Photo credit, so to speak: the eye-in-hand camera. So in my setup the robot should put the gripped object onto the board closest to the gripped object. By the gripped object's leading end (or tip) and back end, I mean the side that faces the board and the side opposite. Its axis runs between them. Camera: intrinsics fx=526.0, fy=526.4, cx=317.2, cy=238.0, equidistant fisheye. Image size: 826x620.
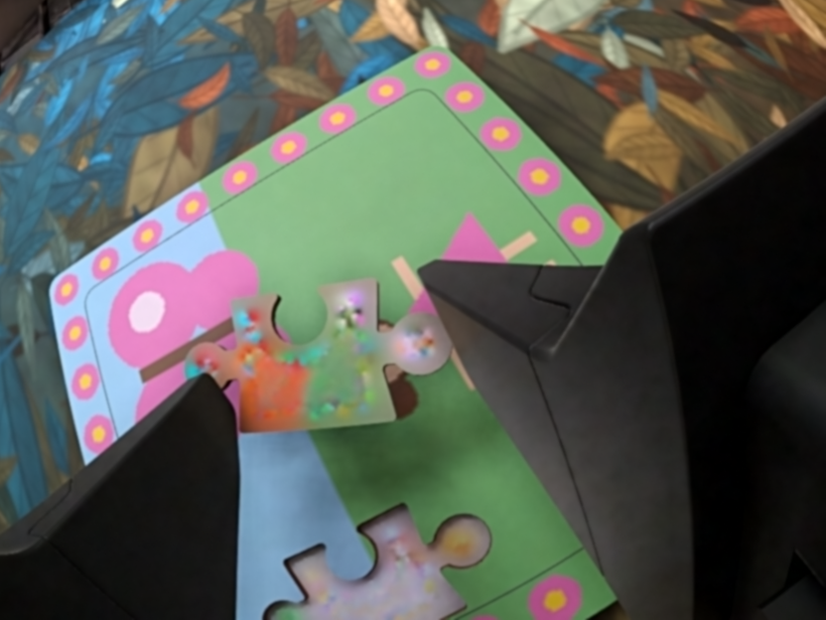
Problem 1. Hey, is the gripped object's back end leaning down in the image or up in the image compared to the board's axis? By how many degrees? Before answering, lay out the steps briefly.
Leading end at [312, 358]
10 mm back along its center line: [295, 353]
If it were straight, that would be at [293, 344]
The difference has a component of 9.2 px down in the image
At about 5.56 px/mm, that's 9.2 / 5.56 = 1.7 mm
Its back end leans asin(1.7 / 10) = 10° that way, so its leading end points up in the image
So: 10 degrees down
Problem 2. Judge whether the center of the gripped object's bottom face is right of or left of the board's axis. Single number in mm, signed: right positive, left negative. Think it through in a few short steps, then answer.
Leading end at [312, 358], board at [339, 376]
Gap along the axis ≈ 20.1 mm
Pushed straight on, it lands at [340, 380]
Its miss has a component of 0.5 px right
Scale that way ≈ 4.31 px/mm
Offset = 0.5 / 4.31 = 0.1 mm
So: 0.1
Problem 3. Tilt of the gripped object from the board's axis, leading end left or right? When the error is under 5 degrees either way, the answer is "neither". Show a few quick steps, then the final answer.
Leading end at [312, 358]
10 mm back along its center line: [295, 353]
If it were straight, that would be at [293, 344]
The difference has a component of 1.1 px right
At about 5.48 px/mm, that's 1.1 / 5.48 = 0.2 mm
Its back end leans asin(0.2 / 10) = 1° that way, so its leading end points left
So: neither
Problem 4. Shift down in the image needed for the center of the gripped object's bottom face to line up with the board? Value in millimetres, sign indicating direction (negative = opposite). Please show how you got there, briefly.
Leading end at [312, 358], board at [339, 376]
Gap along the axis ≈ 20.1 mm
Pushed straight on, it lands at [340, 380]
Its miss has a component of 4.2 px down in the image
Scale that way ≈ 4.31 px/mm
Offset = 4.2 / 4.31 = 1.0 mm
So: -1.0
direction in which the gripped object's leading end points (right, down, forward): [0.28, 0.30, 0.91]
